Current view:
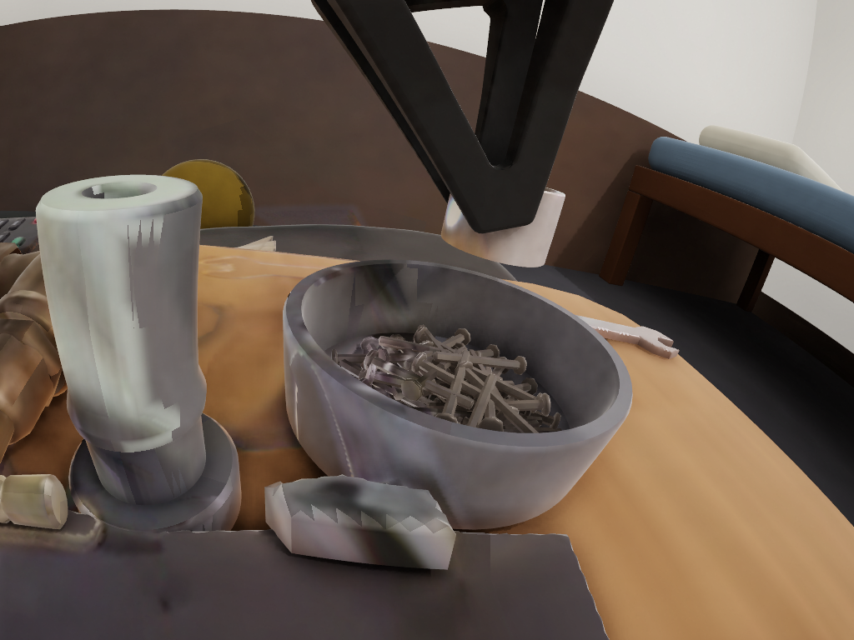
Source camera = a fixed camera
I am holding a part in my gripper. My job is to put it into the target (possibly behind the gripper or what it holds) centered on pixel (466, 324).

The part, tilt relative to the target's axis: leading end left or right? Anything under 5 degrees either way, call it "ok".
ok
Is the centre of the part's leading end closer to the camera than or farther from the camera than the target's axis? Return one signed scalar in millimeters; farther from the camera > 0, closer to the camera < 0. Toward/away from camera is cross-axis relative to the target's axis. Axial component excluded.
30
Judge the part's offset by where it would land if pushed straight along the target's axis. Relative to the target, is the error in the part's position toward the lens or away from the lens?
Away from the lens
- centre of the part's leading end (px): (493, 247)
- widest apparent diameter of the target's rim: 326 px
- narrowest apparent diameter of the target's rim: 147 px
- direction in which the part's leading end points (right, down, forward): [-0.20, 0.88, 0.43]
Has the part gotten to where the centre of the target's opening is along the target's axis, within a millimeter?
no
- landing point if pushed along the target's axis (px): (482, 282)
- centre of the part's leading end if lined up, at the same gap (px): (479, 279)
